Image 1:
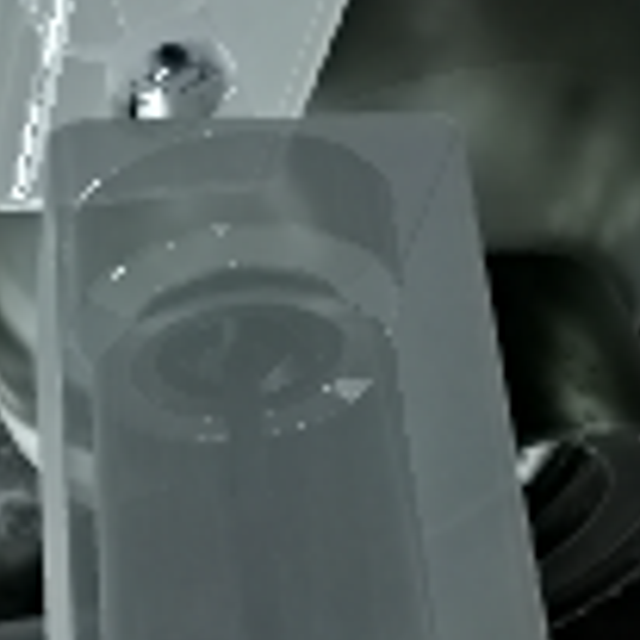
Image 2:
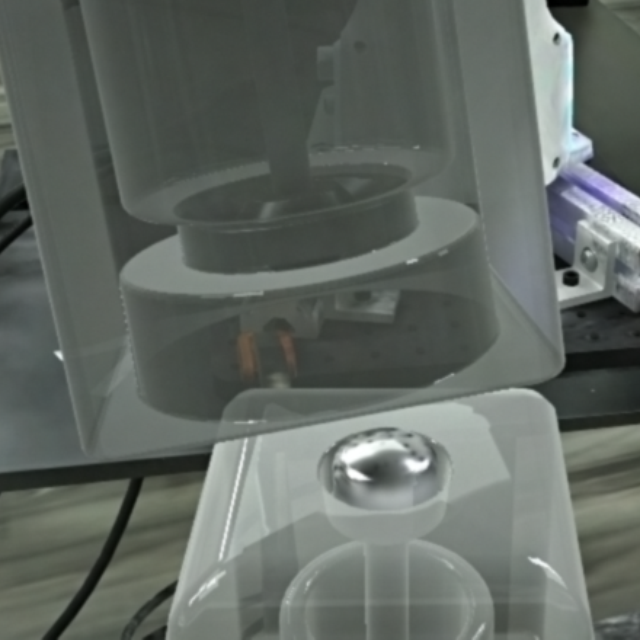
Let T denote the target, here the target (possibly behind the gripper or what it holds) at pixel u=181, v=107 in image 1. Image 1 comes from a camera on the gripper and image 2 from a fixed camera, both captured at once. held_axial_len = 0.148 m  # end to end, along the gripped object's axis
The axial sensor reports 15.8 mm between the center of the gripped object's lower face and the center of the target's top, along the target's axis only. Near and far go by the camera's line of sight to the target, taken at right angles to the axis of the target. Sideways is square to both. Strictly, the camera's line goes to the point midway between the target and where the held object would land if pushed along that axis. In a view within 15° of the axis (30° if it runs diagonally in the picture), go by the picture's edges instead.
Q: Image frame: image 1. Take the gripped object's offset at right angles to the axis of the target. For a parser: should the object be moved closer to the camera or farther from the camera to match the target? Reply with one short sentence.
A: It should be moved closer to the camera.
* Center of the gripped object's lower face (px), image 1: (226, 238)
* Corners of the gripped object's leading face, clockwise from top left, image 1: (47, 116), (467, 107), (370, 337), (33, 344)
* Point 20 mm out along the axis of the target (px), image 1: (231, 223)
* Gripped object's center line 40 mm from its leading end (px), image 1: (254, 525)
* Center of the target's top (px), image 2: (385, 448)
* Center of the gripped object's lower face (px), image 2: (319, 347)
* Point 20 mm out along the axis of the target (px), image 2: (383, 303)
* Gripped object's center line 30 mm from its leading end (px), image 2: (276, 84)
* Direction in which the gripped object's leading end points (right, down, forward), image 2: [0.13, 0.96, 0.23]
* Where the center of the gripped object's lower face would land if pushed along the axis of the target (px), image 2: (324, 462)
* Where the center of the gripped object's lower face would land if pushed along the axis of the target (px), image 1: (188, 149)

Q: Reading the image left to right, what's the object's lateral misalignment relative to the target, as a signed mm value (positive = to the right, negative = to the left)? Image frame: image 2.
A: -7.4 mm

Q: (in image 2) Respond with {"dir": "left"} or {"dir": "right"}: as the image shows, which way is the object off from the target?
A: {"dir": "left"}

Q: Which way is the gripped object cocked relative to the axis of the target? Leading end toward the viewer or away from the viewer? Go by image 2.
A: Toward

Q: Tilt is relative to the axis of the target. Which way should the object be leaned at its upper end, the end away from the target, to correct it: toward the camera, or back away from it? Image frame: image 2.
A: Toward the camera
